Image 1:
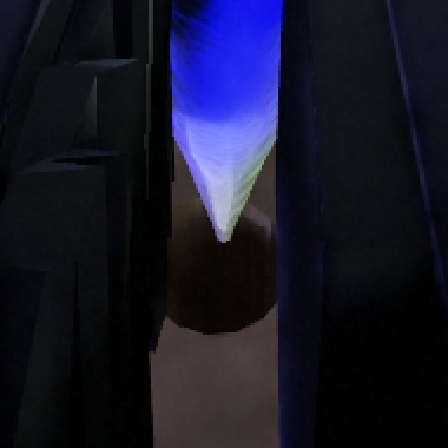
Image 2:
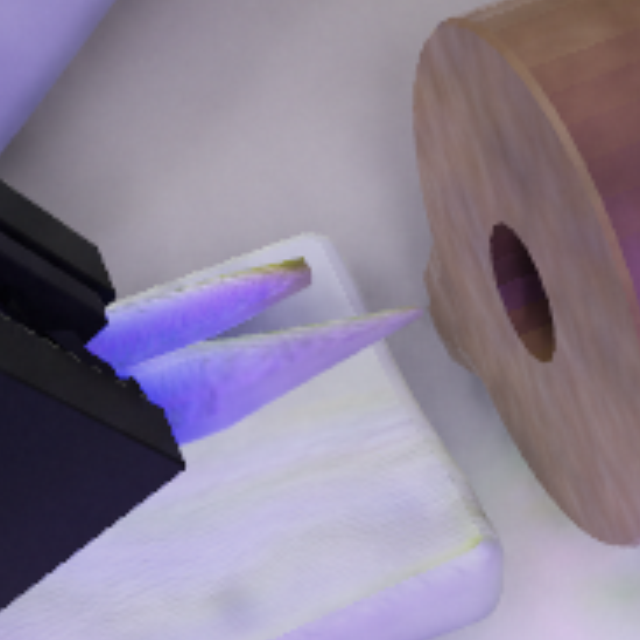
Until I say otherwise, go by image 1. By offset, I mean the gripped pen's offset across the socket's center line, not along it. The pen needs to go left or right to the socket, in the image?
Left
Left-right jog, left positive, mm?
1 mm
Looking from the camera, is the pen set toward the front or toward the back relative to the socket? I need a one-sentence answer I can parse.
It is set toward the front.
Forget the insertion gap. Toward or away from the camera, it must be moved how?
Away from the camera
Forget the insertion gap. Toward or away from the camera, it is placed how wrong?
Too much toward the camera
